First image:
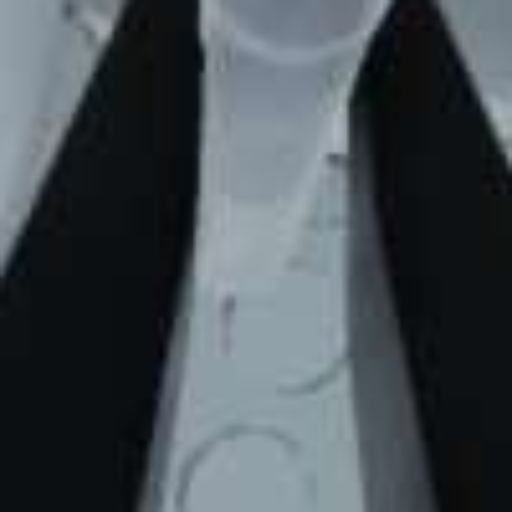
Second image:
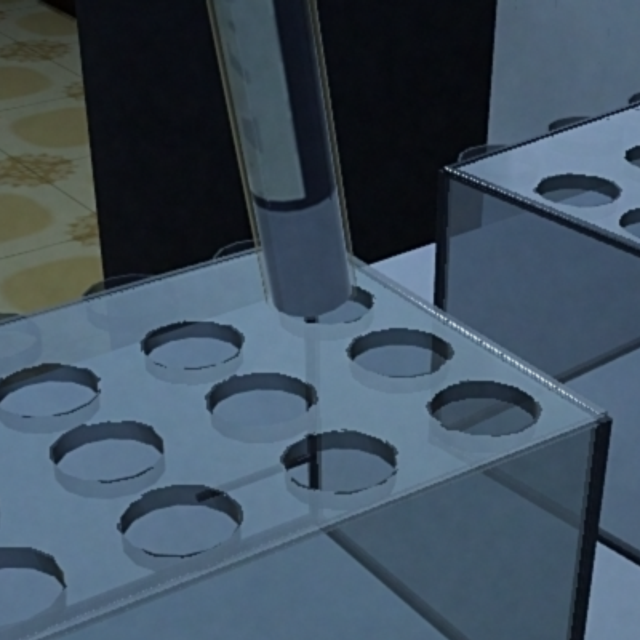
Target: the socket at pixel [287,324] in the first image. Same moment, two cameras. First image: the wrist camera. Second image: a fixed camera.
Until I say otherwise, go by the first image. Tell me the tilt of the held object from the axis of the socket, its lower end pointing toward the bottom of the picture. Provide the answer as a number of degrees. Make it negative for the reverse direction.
-1
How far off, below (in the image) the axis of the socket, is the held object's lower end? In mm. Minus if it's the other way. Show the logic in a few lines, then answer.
Lower end at (237, 242), socket at (287, 324)
Gap along the axis ≈ 13.2 mm
Pushed straight in, it lands at (260, 267)
Its miss has a component of 57.2 px toward the top of the picture
Scale that way ≈ 11.01 px/mm
Offset = 57.2 / 11.01 = 5.2 mm
So: -5.2
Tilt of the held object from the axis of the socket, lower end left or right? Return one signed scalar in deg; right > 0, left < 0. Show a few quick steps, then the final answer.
Lower end at (237, 242)
50 mm back along its center line: (264, 118)
If it were straight, that would be at (120, 107)
The difference has a component of 142.0 px right
At about 15.04 px/mm, that's 142.0 / 15.04 = 9.4 mm
Its tail end leans asin(9.4 / 50) = 11° that way, so its lower end points left
So: -11
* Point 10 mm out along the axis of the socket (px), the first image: (272, 308)
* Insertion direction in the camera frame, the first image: [0.05, 0.35, 0.94]
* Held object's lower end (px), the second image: (312, 294)
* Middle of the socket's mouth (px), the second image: (261, 399)
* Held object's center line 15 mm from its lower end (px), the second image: (289, 160)
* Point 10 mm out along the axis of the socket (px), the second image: (259, 315)
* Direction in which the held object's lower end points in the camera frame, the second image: [0.14, 0.70, 0.70]
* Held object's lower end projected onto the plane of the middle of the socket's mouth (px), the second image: (312, 406)
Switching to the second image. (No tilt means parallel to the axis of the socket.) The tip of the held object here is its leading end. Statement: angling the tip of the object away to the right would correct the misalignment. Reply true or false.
false
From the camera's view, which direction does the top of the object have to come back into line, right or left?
Right
